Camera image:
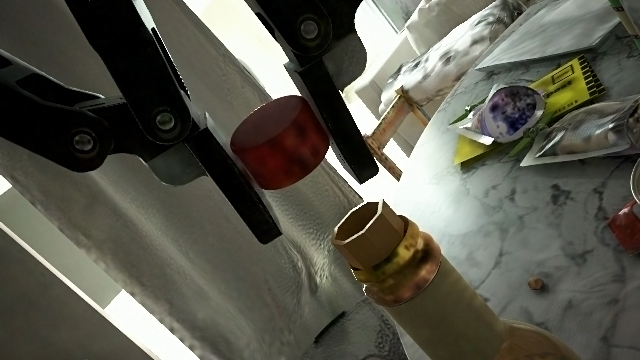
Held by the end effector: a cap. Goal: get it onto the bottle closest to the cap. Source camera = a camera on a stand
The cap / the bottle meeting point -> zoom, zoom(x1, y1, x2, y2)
zoom(240, 110, 420, 290)
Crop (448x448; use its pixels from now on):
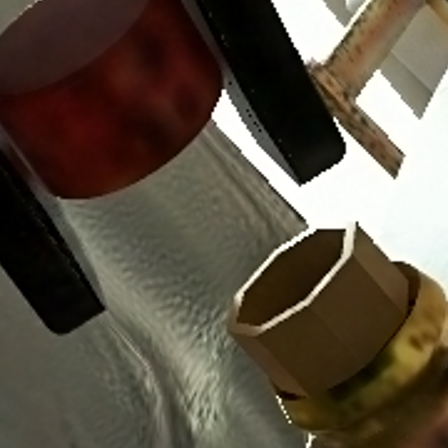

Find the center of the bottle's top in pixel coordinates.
(290, 275)

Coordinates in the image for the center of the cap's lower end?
(128, 123)

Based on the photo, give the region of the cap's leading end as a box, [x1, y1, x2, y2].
[37, 52, 224, 201]

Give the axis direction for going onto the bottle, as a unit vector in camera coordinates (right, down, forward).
[0.64, 0.72, 0.26]

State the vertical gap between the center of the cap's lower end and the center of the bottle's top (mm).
25.4 mm

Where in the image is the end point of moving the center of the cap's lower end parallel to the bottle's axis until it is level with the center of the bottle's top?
(270, 280)

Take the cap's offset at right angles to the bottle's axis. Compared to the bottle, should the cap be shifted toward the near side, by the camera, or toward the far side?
Toward the near side, 3.1 mm.

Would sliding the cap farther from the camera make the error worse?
Yes

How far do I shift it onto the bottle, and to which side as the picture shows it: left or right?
2.1 mm to the right

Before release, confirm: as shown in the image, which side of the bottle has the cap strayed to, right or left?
Left

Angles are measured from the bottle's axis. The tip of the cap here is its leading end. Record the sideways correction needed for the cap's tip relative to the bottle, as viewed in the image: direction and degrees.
Right, 6.7°

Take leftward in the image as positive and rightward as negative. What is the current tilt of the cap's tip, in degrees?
6.7°

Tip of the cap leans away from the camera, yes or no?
Yes

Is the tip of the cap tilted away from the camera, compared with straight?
Yes
